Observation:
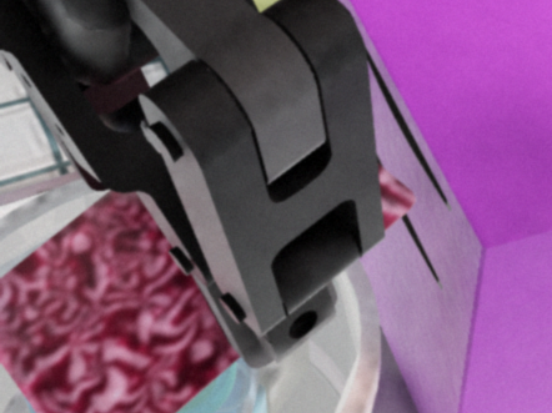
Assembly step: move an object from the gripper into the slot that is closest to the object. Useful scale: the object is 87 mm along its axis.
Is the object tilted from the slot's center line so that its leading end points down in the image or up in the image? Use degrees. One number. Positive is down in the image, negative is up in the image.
-26.3
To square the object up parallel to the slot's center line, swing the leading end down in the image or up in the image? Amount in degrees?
Down, 26.3°
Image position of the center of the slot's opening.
(397, 114)
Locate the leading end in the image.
(340, 130)
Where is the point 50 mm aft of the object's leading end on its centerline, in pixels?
(164, 278)
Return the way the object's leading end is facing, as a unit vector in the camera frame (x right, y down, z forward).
[0.73, -0.64, 0.23]
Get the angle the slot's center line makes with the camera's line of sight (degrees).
74.0°
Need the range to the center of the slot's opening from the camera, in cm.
25.5 cm
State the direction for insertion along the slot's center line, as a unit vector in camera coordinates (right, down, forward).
[0.93, -0.23, 0.27]
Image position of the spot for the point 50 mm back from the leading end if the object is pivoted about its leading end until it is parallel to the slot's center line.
(115, 183)
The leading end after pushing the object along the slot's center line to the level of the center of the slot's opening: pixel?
(397, 116)
